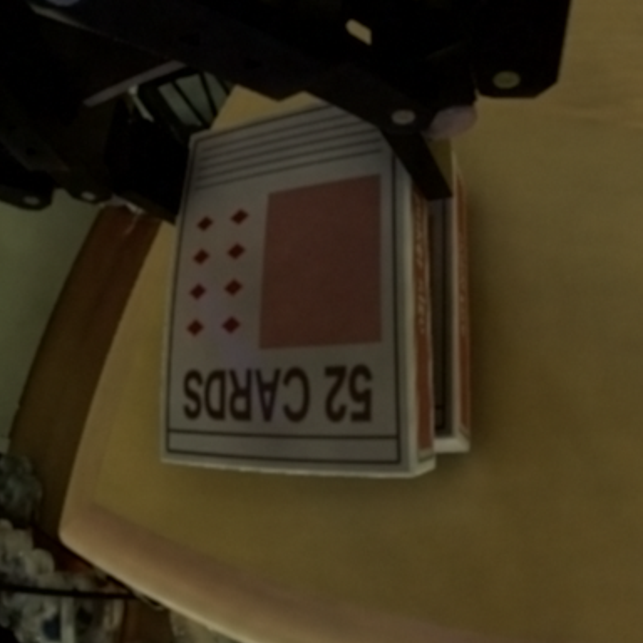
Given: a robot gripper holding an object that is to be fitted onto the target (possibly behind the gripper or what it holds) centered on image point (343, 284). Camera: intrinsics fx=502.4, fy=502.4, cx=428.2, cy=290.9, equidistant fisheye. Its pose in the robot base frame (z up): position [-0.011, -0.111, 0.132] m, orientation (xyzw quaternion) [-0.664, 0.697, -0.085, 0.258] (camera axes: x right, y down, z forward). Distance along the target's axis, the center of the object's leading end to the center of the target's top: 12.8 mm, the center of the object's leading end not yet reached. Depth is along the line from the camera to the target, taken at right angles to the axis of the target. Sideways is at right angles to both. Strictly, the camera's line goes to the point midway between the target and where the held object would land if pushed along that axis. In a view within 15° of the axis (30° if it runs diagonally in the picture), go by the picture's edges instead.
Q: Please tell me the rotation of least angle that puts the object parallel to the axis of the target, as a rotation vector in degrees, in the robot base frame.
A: [-1, 14, 0]

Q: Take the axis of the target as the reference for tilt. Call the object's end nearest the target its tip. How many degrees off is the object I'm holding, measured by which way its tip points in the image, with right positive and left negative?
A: 8°

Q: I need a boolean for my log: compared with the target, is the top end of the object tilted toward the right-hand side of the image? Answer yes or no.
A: no

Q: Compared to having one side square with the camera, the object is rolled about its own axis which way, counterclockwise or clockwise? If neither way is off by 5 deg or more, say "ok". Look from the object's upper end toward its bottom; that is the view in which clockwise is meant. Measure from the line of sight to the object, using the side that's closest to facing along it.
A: counterclockwise

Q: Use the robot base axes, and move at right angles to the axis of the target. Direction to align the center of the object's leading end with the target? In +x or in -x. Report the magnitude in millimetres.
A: +x, 8.2 mm

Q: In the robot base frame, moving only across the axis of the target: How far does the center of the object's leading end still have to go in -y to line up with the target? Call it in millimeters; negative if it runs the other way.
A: 4.1

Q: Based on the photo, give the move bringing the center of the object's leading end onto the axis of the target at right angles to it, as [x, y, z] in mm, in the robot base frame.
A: [8.2, -4.1, 0.0]

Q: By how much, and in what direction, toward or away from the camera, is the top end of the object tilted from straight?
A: 11° toward the camera

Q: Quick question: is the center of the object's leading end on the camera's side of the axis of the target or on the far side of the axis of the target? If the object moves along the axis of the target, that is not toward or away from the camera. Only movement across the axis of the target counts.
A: camera's side

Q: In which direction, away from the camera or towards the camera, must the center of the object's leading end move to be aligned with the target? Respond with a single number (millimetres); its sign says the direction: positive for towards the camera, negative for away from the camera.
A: -3.4
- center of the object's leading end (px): (307, 290)
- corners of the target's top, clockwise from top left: (273, 183), (454, 148), (458, 440), (224, 440)
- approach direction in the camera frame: [0.25, 0.46, 0.85]
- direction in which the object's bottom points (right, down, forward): [0.23, 0.24, 0.94]
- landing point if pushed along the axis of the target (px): (327, 311)
